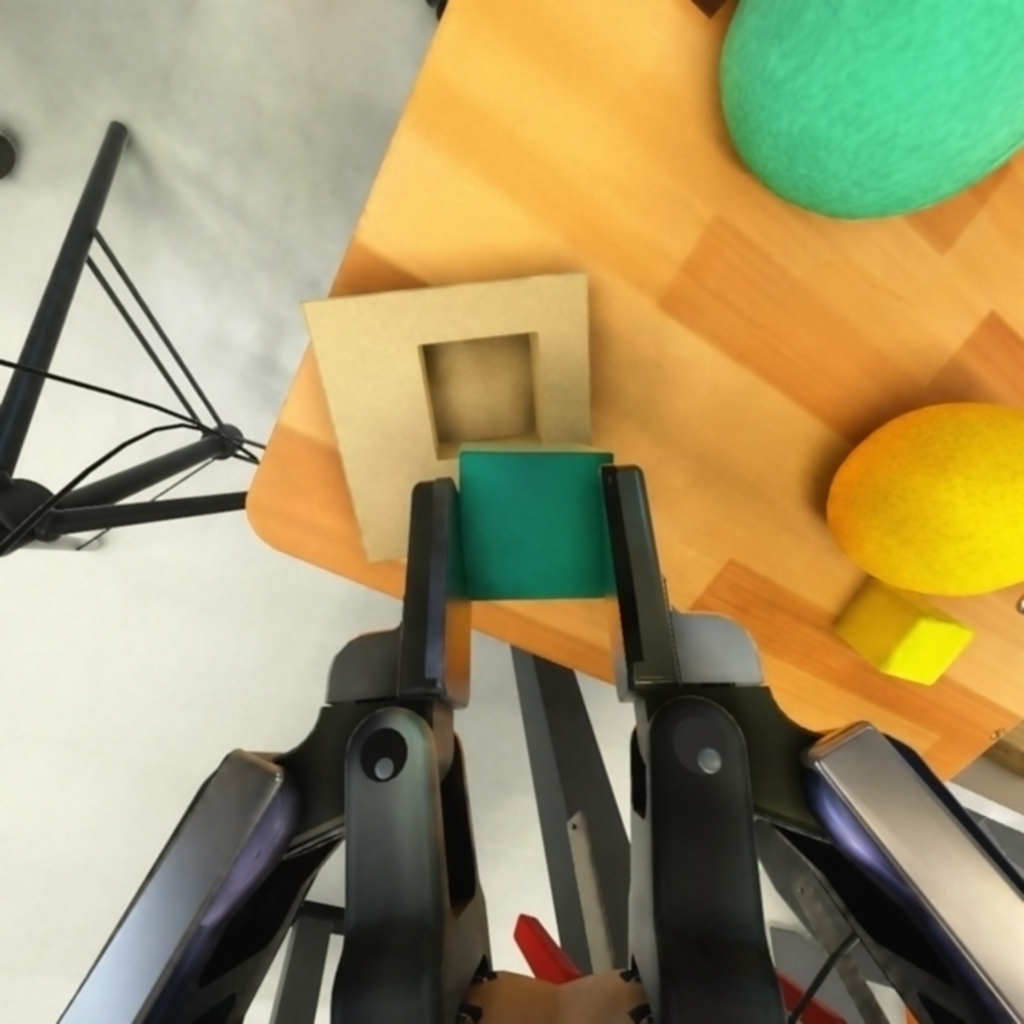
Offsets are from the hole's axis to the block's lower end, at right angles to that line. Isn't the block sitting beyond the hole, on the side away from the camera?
Yes
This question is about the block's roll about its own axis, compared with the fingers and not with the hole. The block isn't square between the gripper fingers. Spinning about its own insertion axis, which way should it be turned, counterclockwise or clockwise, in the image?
counterclockwise
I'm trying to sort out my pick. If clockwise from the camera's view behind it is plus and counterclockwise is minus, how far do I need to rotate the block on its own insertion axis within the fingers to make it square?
-6°
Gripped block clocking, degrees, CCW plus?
-6°
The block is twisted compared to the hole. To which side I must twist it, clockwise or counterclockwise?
Counterclockwise
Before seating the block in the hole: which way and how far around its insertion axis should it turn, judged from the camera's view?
counterclockwise 8°
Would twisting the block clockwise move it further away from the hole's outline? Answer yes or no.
Yes
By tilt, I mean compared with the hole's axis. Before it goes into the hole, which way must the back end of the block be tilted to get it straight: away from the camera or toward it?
The back end must be tilted 12° away from the camera.
